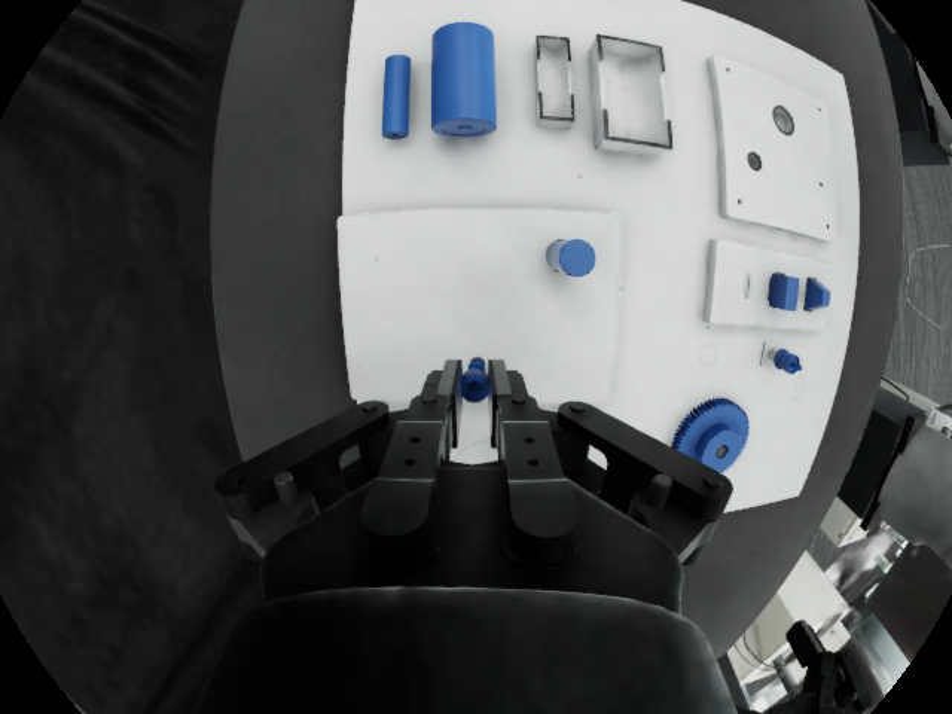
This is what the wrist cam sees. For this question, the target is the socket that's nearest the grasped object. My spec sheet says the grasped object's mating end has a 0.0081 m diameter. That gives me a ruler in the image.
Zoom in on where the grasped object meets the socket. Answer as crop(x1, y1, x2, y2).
crop(380, 290, 530, 440)
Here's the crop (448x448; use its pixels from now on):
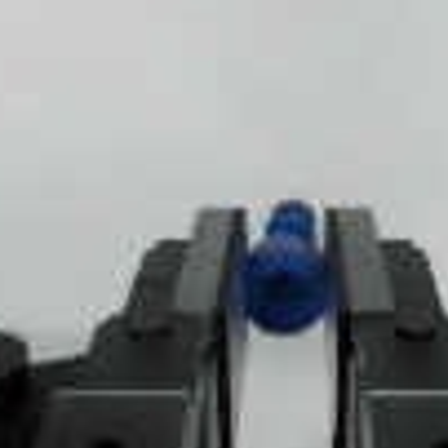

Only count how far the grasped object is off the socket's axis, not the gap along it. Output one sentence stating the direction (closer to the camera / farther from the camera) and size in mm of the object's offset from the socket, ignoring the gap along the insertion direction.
The object is 5.7 mm closer to the camera.

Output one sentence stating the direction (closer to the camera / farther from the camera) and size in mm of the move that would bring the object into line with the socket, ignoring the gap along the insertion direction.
Move it 5.7 mm farther from the camera.

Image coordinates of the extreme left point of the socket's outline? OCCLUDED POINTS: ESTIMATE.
(267, 220)

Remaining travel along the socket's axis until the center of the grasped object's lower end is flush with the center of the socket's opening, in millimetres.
Can't tell exactly from this far: probably 11 to 31 mm. A closer look would settle it.

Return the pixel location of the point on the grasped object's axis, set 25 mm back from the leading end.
(284, 286)

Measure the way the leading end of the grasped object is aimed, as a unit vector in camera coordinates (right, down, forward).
[0.04, -0.28, 0.96]

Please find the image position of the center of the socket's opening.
(291, 224)

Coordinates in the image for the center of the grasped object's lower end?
(291, 231)

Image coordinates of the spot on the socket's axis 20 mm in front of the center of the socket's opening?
(285, 263)

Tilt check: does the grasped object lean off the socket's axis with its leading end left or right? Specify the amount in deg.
Left, 1 deg

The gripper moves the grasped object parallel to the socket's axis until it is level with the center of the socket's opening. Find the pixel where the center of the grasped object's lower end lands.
(297, 195)
